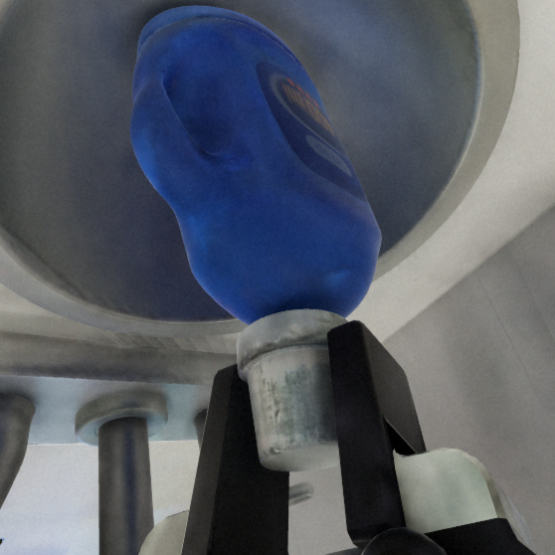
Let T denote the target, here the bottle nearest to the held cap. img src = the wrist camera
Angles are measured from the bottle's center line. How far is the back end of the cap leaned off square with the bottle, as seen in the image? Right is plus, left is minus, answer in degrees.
-9°
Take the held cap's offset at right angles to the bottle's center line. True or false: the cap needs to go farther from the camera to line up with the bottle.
False
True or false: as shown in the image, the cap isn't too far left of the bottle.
False
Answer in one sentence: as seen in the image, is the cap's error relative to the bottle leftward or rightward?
Its error is leftward.
